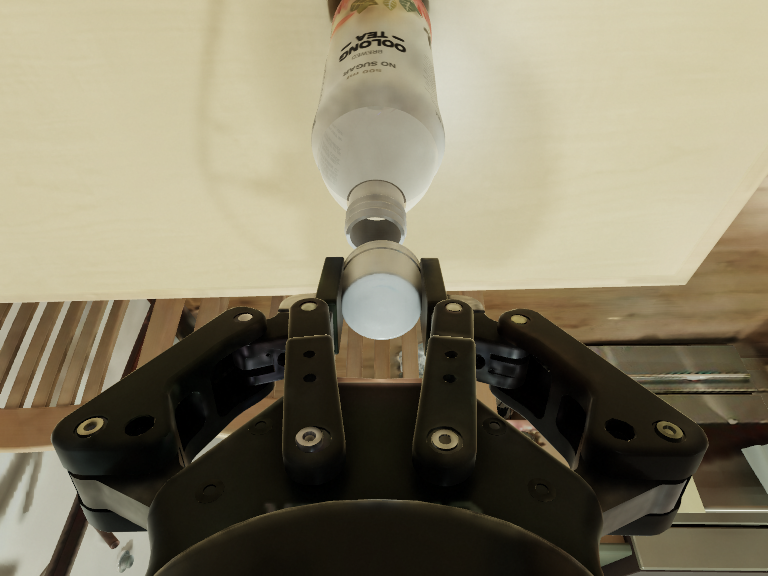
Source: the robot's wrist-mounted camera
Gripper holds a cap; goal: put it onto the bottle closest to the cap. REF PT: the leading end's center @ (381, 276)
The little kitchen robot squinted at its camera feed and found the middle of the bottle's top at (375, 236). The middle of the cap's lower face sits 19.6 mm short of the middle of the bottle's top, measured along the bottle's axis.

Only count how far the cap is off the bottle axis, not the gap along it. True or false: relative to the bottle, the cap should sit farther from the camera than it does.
False

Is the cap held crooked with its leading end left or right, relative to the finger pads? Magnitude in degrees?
right, 0.1 degrees

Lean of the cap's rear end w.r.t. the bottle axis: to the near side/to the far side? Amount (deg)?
near side, 21.4 degrees

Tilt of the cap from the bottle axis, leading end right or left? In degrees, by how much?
right, 0.3 degrees
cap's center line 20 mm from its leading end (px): (381, 303)
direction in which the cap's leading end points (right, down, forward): [0.01, -0.51, 0.86]
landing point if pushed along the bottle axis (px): (382, 241)
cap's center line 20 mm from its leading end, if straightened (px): (381, 317)
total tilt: 21.4 degrees
